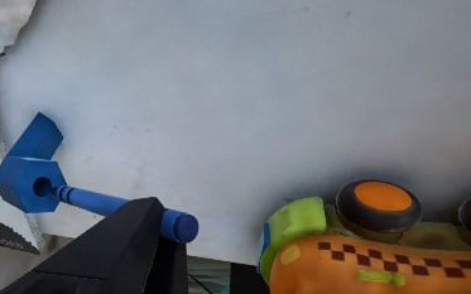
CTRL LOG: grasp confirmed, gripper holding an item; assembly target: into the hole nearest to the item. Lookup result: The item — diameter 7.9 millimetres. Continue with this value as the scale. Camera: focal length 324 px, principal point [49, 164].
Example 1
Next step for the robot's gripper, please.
Swing the item's back end 3° away from the viewer, pivoting on its leading end. Shift the item 6 mm toward the viewer. Then guide it straight in.
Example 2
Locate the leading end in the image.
[53, 190]
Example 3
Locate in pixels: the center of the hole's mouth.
[42, 187]
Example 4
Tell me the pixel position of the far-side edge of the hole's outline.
[51, 189]
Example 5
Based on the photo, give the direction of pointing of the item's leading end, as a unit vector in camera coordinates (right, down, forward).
[-0.39, -0.04, 0.92]
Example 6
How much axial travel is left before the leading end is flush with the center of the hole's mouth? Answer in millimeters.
1 mm
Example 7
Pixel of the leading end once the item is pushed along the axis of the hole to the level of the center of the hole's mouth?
[52, 190]
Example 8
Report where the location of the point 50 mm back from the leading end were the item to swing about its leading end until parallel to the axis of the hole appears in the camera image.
[116, 210]
